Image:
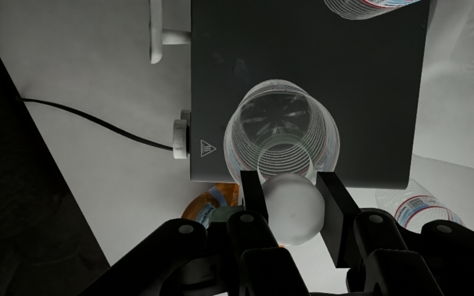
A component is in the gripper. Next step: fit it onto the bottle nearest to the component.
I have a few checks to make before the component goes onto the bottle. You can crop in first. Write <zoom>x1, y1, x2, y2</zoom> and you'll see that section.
<zoom>180, 60, 380, 260</zoom>
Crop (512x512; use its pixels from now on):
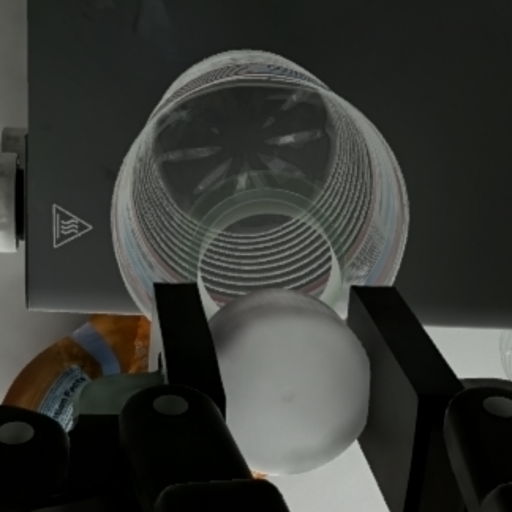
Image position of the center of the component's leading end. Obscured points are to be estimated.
x=273, y=371
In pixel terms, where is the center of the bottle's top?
x=265, y=266
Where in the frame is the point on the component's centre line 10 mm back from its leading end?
x=286, y=392
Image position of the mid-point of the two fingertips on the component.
x=268, y=334
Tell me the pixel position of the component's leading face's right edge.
x=357, y=357
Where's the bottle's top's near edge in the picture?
x=255, y=189
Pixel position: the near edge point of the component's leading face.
x=261, y=289
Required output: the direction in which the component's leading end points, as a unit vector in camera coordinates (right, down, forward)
[-0.06, -0.17, 0.98]
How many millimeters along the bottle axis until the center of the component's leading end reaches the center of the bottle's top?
Unclear when looking along the axis: about 18 to 37 mm. A look from the side would settle it.
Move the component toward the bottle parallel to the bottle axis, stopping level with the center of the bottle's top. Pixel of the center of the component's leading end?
x=268, y=326
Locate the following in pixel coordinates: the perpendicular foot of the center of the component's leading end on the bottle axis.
x=271, y=303
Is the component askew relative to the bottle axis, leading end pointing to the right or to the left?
Left
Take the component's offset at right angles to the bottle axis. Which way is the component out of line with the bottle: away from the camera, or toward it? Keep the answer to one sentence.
It is out of line away from the camera.
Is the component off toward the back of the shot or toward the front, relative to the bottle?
Toward the back
